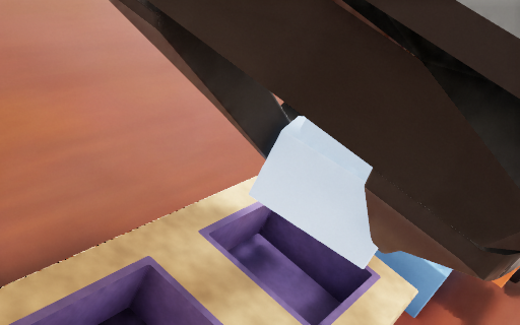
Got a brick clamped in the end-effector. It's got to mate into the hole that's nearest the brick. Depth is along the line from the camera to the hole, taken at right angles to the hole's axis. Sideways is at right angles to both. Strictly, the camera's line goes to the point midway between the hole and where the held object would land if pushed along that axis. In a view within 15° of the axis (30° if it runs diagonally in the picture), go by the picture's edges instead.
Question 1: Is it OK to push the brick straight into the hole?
Not yet. Roll the brick 11° clockwise, as seen from its top. Then push it straight in.

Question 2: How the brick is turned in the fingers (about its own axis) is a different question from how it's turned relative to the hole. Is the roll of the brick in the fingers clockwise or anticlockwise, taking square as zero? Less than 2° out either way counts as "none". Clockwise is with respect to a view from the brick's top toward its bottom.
anticlockwise

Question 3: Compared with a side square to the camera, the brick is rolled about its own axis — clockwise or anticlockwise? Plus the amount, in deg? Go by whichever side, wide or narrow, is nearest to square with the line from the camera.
clockwise, 3°

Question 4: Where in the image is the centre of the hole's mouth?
x=294, y=255

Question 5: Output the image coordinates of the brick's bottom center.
x=324, y=205

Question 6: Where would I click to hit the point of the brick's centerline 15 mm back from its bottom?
x=352, y=158

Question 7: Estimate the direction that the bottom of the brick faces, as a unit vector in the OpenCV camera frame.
[-0.41, 0.78, 0.47]

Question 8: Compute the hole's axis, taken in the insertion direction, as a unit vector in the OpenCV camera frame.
[-0.41, 0.78, 0.48]

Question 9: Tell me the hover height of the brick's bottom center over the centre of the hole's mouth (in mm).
17.7 mm

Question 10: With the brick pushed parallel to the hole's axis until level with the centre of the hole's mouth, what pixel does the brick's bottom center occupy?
x=293, y=255
